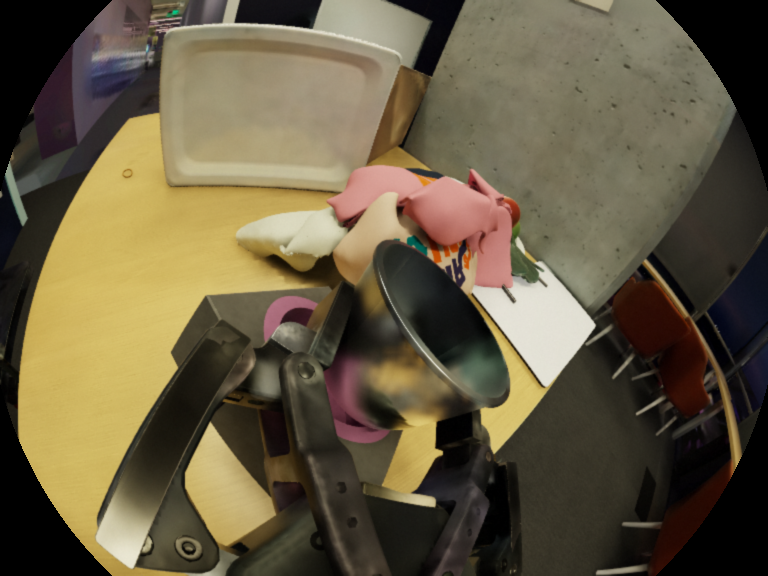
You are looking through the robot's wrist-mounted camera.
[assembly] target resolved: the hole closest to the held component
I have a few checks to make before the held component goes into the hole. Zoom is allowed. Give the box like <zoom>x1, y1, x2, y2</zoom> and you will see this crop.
<zoom>200, 260, 510, 570</zoom>
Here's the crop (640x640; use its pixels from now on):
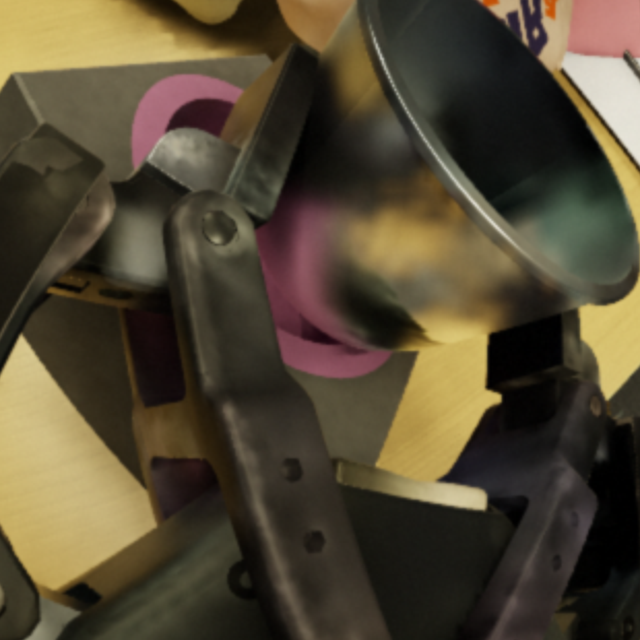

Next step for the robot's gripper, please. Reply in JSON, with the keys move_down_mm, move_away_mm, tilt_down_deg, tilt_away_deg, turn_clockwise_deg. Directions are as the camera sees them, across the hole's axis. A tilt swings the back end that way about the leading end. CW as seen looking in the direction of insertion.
{"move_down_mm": -14.8, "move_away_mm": 1.1, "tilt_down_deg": 0, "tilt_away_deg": 13, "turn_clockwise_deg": 0}

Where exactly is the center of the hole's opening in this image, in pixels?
(283, 213)

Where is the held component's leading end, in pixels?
(349, 240)

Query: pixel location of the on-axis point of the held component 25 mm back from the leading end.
(424, 186)

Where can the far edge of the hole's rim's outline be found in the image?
(333, 182)

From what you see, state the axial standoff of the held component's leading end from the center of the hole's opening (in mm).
10.4 mm

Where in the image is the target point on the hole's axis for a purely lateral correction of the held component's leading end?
(312, 189)

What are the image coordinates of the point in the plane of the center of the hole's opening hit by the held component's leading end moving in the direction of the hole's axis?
(318, 262)

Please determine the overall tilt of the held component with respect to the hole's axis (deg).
13 degrees
